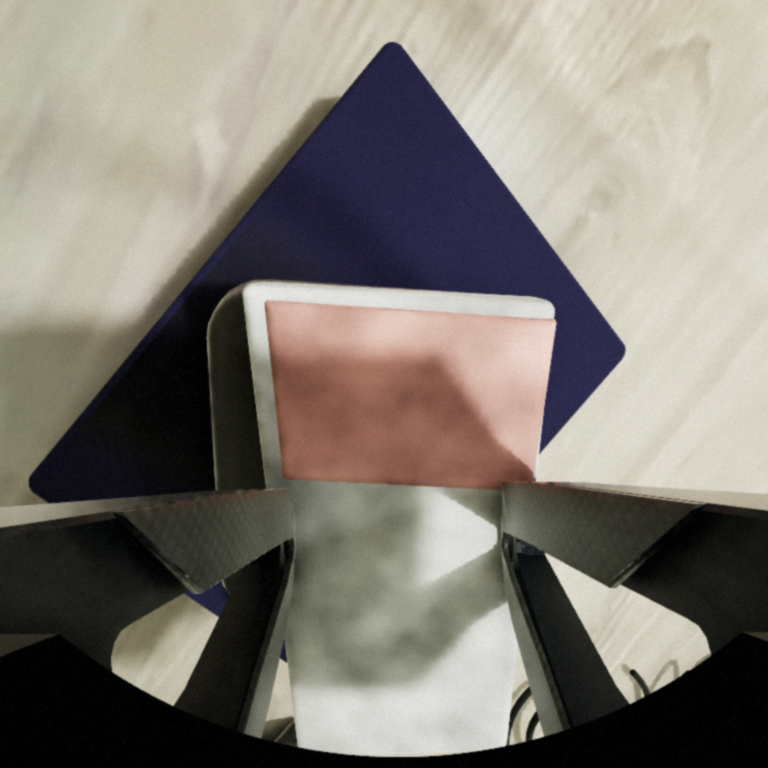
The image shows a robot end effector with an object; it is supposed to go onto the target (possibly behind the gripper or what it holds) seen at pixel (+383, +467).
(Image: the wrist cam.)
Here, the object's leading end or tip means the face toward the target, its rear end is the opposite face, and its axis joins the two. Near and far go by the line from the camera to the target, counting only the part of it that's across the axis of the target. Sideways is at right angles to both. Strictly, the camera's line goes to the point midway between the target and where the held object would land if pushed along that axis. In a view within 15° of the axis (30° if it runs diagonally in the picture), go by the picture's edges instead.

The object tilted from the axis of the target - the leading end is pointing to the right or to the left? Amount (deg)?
right, 12 degrees
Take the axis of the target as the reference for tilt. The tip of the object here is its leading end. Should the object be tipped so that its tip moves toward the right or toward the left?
Its tip should move toward the left.
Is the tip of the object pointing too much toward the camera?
No
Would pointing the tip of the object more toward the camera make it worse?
No
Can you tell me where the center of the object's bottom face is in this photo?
(406, 526)
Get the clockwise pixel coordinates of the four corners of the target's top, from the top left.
(212, 293), (550, 306), (504, 589), (225, 619)
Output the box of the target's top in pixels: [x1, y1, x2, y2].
[212, 293, 550, 619]
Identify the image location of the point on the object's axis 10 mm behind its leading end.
(408, 556)
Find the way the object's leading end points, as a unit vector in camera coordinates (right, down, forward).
[0.02, -0.26, 0.97]
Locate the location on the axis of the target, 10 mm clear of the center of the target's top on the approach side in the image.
(392, 486)
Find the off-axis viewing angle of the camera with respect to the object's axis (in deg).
32 degrees
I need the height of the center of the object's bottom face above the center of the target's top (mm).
26.1 mm
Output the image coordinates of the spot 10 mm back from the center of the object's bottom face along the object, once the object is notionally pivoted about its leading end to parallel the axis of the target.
(420, 557)
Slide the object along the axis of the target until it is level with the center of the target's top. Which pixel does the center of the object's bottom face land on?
(380, 467)
